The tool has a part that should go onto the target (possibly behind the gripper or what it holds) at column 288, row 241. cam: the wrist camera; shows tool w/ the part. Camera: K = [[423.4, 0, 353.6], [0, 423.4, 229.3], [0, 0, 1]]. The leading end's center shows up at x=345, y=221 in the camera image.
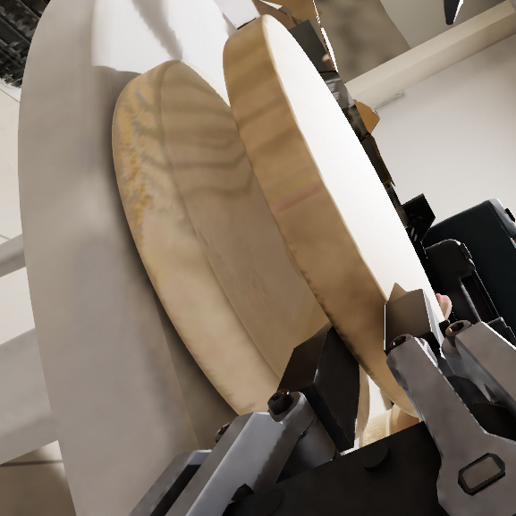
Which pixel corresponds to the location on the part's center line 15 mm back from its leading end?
x=369, y=208
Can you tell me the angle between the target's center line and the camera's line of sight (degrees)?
76°
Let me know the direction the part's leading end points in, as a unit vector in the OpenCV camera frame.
[-0.88, 0.44, 0.18]
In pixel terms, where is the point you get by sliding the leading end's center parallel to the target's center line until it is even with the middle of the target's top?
x=291, y=247
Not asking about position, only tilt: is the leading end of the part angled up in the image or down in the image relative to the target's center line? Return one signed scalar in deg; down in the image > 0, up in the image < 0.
+1
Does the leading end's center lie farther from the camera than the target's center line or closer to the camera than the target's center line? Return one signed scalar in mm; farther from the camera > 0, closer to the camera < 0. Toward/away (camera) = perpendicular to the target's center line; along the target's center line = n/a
0
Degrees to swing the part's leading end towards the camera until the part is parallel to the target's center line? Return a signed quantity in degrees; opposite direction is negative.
+5
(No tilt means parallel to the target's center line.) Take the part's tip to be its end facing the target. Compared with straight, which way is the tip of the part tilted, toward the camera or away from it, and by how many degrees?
Away from the camera, 5°
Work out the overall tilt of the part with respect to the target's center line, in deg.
5°
